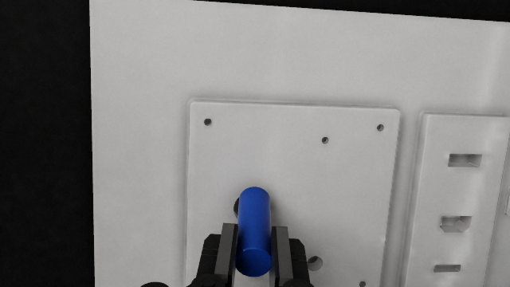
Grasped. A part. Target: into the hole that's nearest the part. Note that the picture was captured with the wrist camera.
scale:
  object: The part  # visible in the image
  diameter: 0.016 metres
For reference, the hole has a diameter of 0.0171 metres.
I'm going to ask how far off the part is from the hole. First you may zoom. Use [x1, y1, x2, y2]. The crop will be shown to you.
[200, 147, 340, 287]
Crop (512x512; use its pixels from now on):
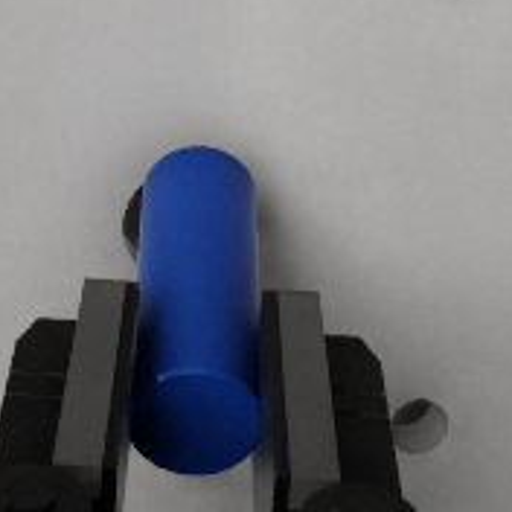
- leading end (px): [199, 192]
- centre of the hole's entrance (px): [183, 225]
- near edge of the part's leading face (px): [179, 147]
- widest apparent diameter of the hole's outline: 120 px
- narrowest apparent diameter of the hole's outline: 111 px
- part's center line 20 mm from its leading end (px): [197, 276]
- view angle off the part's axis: 33°
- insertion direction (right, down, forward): [-0.14, -0.22, 0.97]
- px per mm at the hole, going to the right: 7.0
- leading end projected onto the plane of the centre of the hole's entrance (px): [196, 186]
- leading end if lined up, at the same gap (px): [185, 231]
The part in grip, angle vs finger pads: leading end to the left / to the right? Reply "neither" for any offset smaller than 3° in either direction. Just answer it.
neither
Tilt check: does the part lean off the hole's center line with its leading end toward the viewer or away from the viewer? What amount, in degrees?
10° toward
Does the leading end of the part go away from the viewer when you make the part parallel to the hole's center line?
yes
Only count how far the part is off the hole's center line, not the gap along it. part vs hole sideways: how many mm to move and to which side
4 mm, left
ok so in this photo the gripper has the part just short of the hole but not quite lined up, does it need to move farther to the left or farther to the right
farther to the left
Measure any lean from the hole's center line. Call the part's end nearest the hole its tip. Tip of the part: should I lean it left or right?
Left.
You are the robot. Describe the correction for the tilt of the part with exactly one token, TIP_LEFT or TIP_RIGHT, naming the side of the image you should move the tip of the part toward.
TIP_LEFT
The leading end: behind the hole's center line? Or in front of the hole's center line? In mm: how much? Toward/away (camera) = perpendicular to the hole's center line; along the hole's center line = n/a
5 mm in front
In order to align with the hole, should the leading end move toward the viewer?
no
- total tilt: 16°
